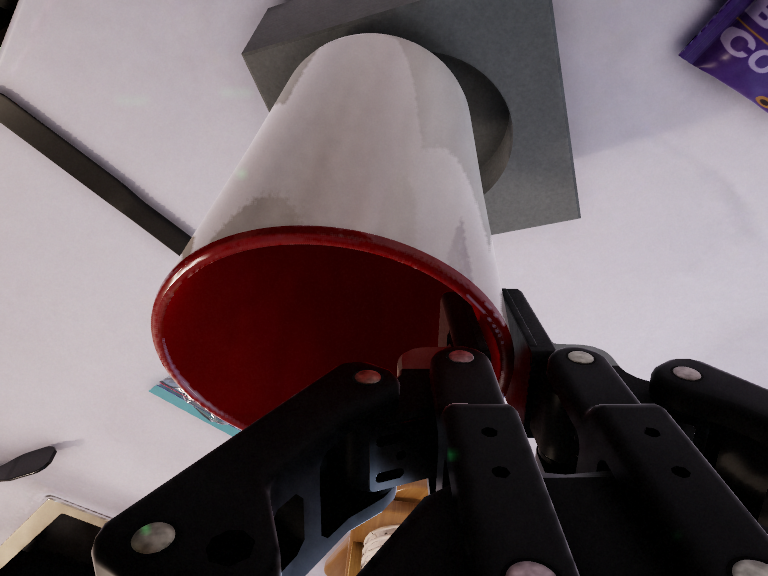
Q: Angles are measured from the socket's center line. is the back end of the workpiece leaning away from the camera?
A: yes
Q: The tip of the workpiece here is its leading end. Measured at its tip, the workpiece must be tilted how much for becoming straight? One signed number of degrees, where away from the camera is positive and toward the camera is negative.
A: +3°
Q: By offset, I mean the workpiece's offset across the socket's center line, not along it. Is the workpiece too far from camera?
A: No
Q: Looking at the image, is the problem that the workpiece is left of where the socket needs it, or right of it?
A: It's left of it.
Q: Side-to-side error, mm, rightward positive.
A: -16.5 mm
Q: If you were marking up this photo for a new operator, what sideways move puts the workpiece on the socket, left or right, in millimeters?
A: Right, 16.5 mm
